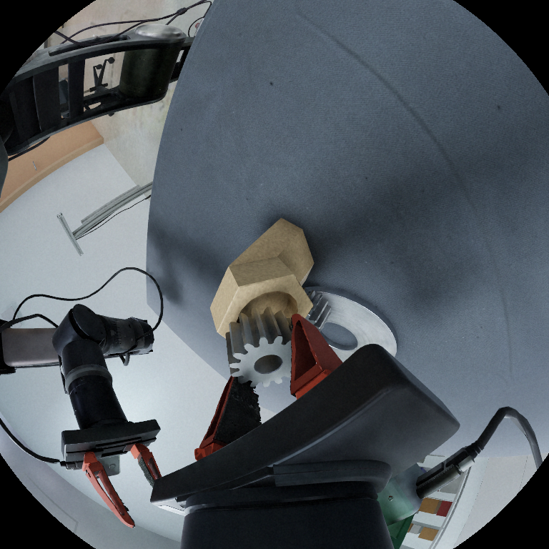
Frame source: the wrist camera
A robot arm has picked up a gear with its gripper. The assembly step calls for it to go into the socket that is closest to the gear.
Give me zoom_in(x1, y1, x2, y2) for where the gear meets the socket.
zoom_in(160, 240, 330, 410)
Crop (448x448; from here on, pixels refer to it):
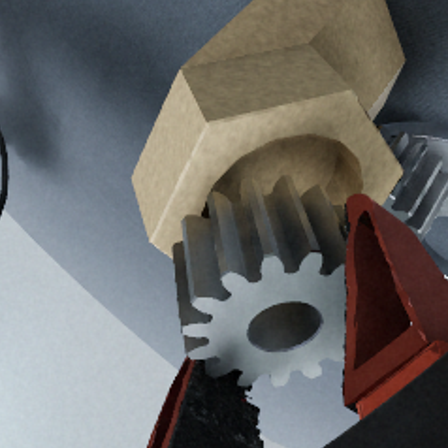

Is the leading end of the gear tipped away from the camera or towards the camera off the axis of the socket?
Away

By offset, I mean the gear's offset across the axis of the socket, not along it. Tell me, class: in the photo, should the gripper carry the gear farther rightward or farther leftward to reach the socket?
It should carry it farther rightward.

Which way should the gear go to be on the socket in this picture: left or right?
right

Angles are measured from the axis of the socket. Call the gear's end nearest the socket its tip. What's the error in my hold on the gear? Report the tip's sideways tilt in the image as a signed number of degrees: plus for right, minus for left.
8°

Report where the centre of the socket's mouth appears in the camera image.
(285, 207)

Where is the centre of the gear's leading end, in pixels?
(262, 248)

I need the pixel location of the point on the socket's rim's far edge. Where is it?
(310, 255)

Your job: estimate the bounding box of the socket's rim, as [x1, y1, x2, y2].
[201, 134, 363, 269]

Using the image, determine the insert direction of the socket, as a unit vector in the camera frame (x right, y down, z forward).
[-0.39, -0.48, 0.79]

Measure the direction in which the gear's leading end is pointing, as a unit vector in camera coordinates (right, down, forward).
[-0.23, -0.44, 0.87]

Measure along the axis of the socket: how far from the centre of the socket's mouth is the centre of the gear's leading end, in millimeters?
9.4 mm

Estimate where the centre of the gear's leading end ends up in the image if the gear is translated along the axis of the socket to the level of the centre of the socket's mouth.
(249, 222)

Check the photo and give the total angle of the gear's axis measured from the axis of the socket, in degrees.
10°
